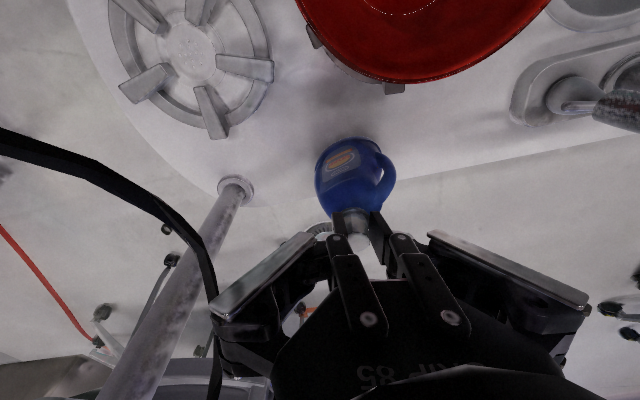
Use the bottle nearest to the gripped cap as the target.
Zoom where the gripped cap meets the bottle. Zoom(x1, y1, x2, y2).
zoom(300, 170, 400, 270)
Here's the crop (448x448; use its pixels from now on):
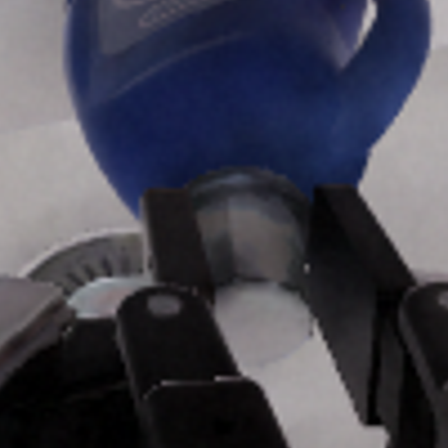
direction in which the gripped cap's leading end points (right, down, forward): [0.04, -0.58, 0.82]
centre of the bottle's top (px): (243, 199)
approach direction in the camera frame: [0.01, -0.58, 0.82]
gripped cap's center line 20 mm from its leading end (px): (247, 308)
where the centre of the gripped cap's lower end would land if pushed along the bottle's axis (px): (234, 209)
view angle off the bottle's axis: 39 deg
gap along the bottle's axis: 4.4 mm

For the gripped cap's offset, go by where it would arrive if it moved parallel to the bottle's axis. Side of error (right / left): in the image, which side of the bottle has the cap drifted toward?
Left

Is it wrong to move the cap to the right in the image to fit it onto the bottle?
No
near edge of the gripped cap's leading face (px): (227, 165)
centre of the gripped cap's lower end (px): (237, 225)

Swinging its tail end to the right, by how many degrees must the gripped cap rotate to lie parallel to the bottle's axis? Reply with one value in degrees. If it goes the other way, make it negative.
1
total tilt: 1 deg
